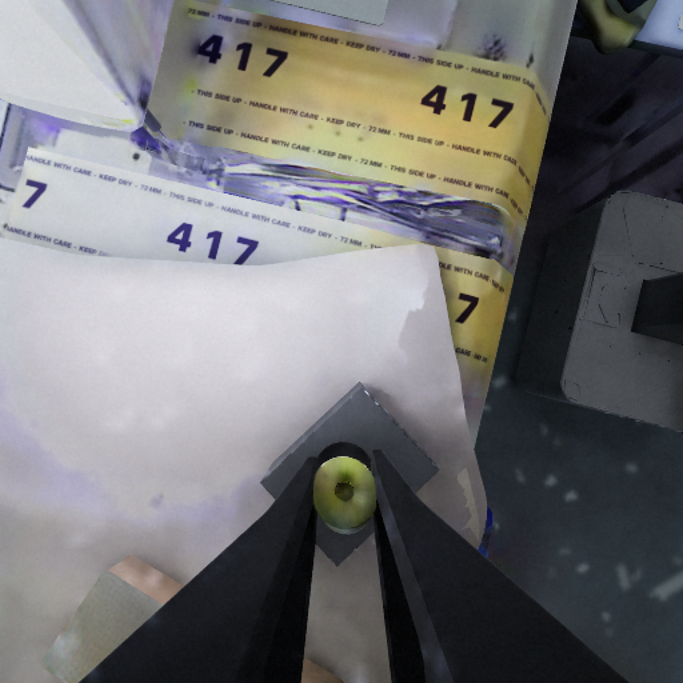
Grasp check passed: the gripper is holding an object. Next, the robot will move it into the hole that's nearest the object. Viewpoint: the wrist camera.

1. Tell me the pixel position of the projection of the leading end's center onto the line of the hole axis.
(343, 501)
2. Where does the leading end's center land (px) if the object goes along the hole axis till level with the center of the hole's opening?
(345, 472)
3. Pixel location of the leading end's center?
(345, 500)
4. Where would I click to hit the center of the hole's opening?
(344, 472)
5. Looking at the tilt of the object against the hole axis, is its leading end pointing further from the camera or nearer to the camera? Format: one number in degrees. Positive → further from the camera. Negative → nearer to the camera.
+34
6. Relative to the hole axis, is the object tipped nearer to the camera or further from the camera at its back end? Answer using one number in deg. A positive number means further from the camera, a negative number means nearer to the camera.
-34
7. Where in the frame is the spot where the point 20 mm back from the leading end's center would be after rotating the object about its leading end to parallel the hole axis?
(345, 534)
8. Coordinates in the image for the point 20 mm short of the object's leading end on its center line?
(344, 488)
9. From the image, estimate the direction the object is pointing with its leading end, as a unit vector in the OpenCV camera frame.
[0.02, 0.59, 0.81]
